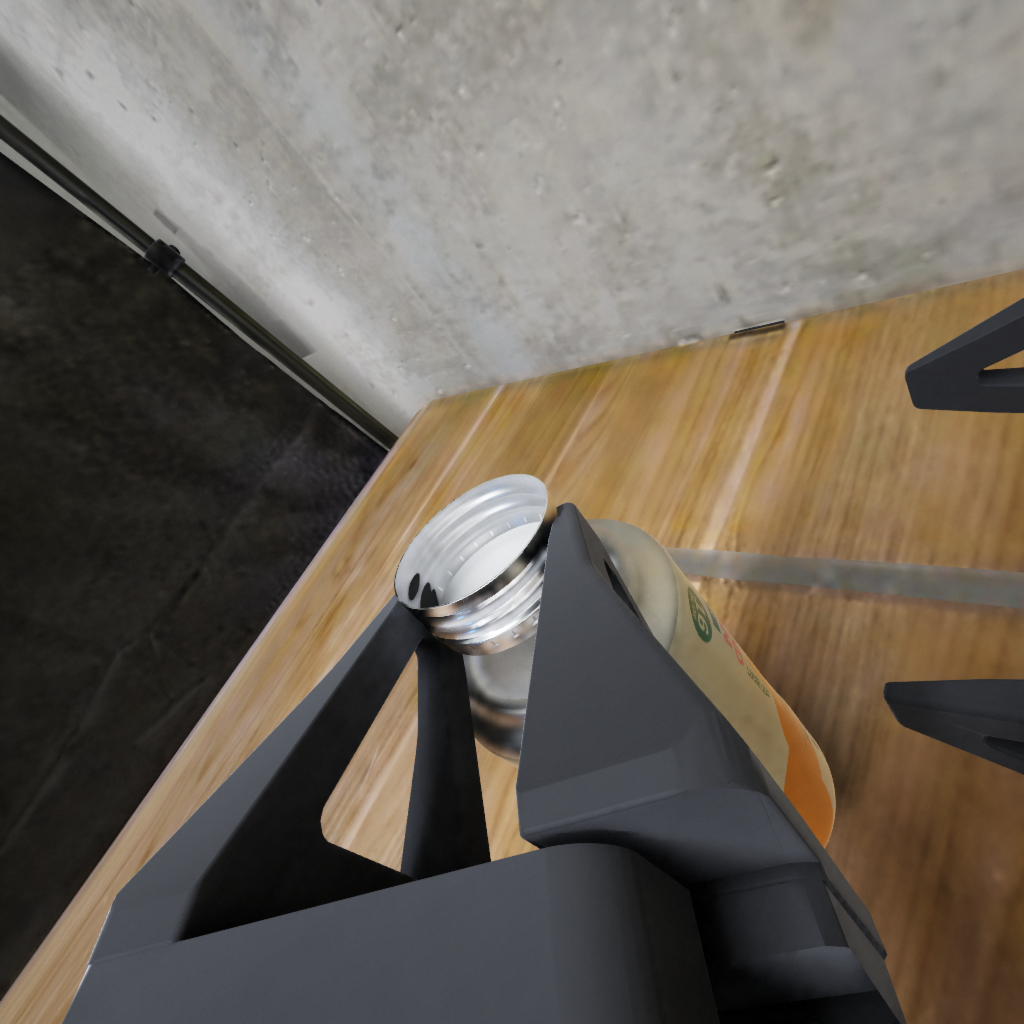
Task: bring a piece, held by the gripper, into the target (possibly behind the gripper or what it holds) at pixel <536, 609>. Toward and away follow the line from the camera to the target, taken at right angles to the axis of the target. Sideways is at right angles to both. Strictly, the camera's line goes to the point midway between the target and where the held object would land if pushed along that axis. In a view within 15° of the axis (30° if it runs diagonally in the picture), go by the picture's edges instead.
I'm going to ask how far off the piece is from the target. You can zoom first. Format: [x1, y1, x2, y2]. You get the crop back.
[420, 490, 730, 800]
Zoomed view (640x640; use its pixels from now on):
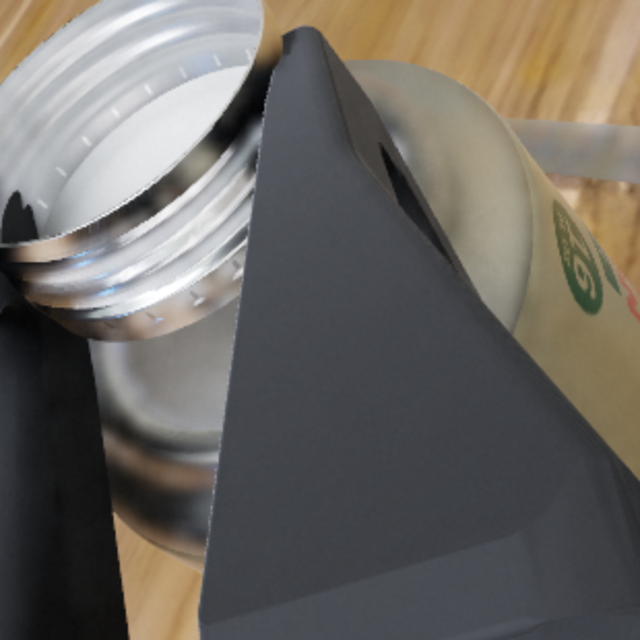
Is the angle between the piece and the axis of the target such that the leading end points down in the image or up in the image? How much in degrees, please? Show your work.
Leading end at (187, 202)
10 mm back along its center line: (136, 140)
If it were straight, that would be at (130, 152)
The difference has a component of 12.5 px up in the image
At about 9.64 px/mm, that's 12.5 / 9.64 = 1.3 mm
Its tail end leans asin(1.3 / 10) = 7° that way, so its leading end points down in the image
So: 7 degrees down
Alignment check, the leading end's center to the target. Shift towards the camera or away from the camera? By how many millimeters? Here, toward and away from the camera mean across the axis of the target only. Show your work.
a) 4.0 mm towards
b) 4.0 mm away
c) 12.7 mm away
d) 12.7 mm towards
Leading end at (187, 202), target at (240, 246)
Gap along the axis ≈ 13.6 mm
Pushed straight in, it lands at (257, 263)
Its miss has a component of 23.5 px towards the camera
Scale that way ≈ 5.84 px/mm
Offset = 23.5 / 5.84 = 4.0 mm
So: b
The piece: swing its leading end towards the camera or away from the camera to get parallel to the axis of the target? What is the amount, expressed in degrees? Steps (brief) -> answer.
If it were straight, the piece would be seen about 52° from end-on
It's seen about 56° from end-on
Its tail end leans 56 - 52 = 4° away from the camera, so its leading end points towards the camera
So: 4 degrees away
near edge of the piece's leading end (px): (272, 275)
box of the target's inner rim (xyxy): [94, 91, 407, 429]
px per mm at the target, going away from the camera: 5.7
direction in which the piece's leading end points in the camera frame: [0.53, 0.70, 0.48]
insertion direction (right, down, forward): [0.59, 0.59, 0.55]
